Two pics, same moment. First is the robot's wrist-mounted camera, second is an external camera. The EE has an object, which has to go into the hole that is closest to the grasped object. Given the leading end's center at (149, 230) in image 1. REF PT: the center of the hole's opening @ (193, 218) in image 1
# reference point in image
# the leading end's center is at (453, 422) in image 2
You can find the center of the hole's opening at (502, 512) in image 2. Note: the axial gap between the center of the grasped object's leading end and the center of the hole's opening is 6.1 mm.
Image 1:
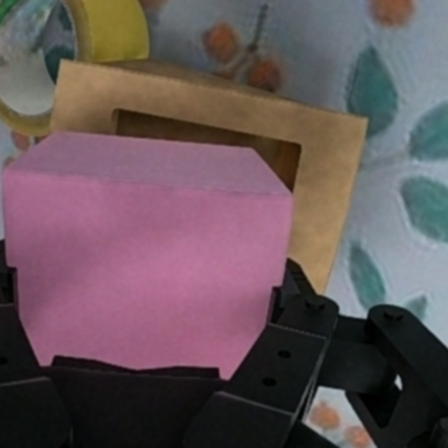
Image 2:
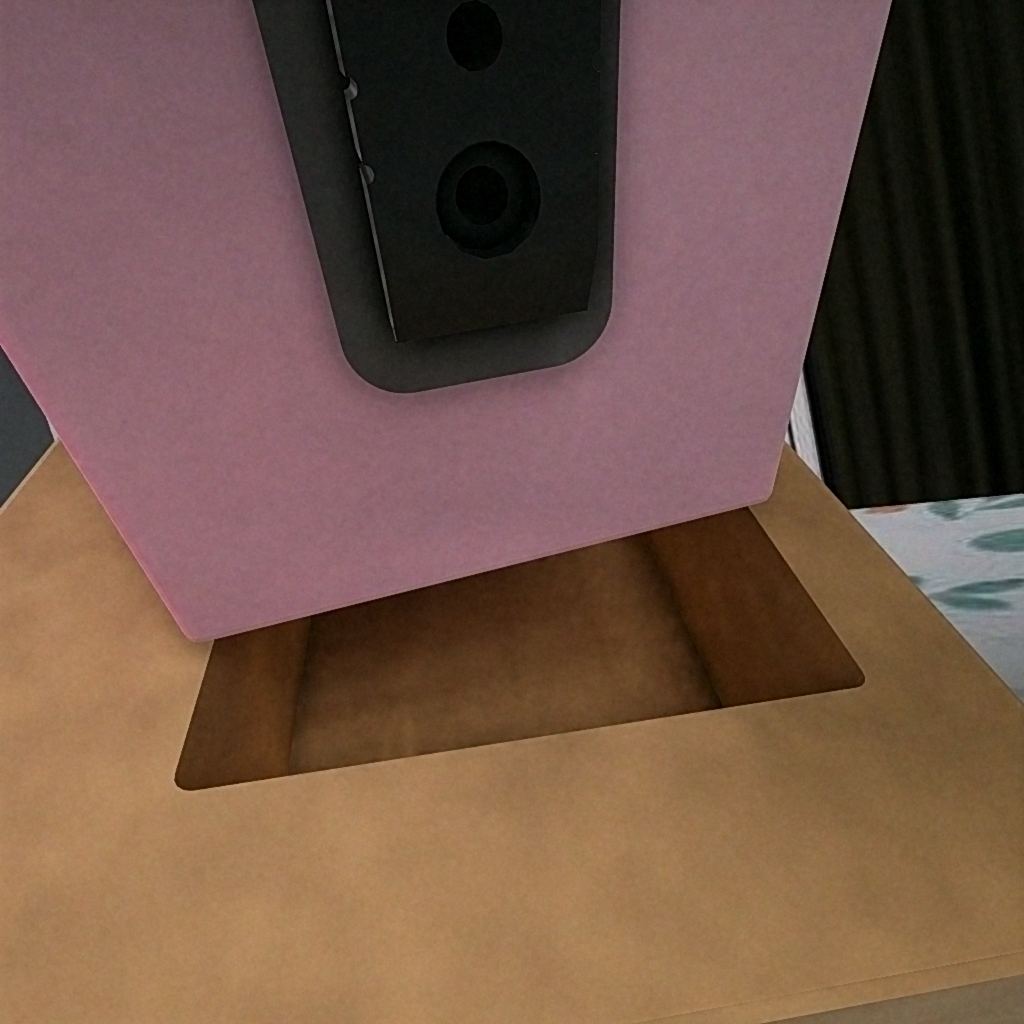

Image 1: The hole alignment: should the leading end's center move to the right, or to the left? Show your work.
Leading end at (149, 230), hole at (193, 218)
Gap along the axis ≈ 6.1 mm
Pushed straight in, it lands at (149, 225)
Its miss has a component of 45.0 px to the left
Scale that way ≈ 2.65 px/mm
Offset = 45.0 / 2.65 = 17.0 mm
Answer: right
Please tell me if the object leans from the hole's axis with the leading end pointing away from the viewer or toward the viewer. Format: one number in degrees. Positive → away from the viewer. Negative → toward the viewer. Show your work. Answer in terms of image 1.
If it were straight, the object would be seen about 18° from end-on
It's seen about 22° from end-on
Its tail end leans 22 - 18 = 4° away from the viewer, so its leading end points toward the viewer
Answer: -4
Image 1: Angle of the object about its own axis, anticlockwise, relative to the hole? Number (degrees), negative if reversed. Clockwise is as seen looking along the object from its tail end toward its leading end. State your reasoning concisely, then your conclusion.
Across its leading end, its midline runs from (52, 221) to (246, 237)
Matched to the hole, that would run from (53, 212) to (244, 246)
So it's rolled about 6° anticlockwise
Answer: 6
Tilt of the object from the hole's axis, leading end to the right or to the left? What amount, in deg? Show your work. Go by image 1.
Leading end at (149, 230)
50 mm back along its center line: (142, 298)
If it were straight, that would be at (146, 286)
The difference has a component of 5.2 px to the left
At about 3.7 px/mm, that's 5.2 / 3.7 = 1.4 mm
Its tail end leans asin(1.4 / 50) = 2° that way, so its leading end points to the right
Answer: right, 2°
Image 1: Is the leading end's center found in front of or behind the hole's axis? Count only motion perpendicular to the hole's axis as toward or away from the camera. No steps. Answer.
behind
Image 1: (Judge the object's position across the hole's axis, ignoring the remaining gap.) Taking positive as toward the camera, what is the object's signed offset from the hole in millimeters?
-0.9 mm
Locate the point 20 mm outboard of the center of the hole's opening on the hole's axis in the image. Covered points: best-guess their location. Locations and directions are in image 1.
(198, 235)
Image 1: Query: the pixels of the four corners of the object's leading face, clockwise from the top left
(55, 129), (258, 146), (233, 316), (52, 300)
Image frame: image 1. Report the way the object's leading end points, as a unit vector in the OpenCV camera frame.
[0.02, -0.18, 0.98]
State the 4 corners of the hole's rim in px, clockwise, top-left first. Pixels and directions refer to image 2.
(282, 406), (659, 380), (885, 697), (169, 791)
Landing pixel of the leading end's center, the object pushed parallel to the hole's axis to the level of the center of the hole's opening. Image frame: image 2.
(455, 454)
